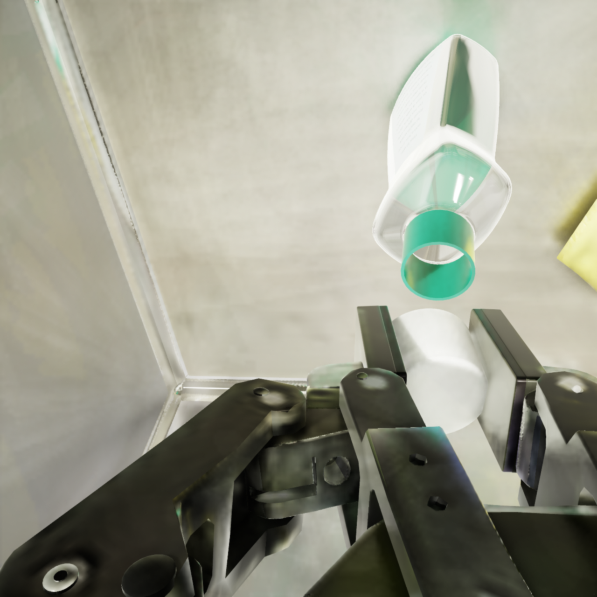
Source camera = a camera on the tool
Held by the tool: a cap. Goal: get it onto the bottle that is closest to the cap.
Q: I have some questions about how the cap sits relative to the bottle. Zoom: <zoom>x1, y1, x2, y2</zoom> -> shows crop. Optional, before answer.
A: <zoom>300, 220, 550, 470</zoom>
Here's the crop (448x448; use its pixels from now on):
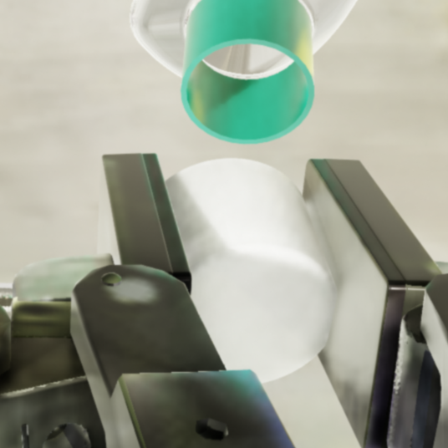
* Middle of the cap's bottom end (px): (221, 228)
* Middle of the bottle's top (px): (246, 93)
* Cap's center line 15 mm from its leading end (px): (241, 301)
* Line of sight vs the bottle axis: 37 deg
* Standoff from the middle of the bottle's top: 32.1 mm
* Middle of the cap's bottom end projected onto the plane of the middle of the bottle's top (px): (228, 86)
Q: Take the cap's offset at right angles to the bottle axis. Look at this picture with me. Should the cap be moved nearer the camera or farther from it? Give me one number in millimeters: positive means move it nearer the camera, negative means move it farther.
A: -1.3 mm
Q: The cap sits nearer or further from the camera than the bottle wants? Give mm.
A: Nearer, 1.3 mm.
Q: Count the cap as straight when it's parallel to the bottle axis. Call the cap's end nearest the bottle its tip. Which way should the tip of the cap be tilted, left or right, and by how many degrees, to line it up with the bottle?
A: Right, 11 degrees
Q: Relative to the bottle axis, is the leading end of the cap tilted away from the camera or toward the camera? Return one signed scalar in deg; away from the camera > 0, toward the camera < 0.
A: 6
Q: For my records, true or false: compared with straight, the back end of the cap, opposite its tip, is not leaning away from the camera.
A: True
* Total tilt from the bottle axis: 12 deg
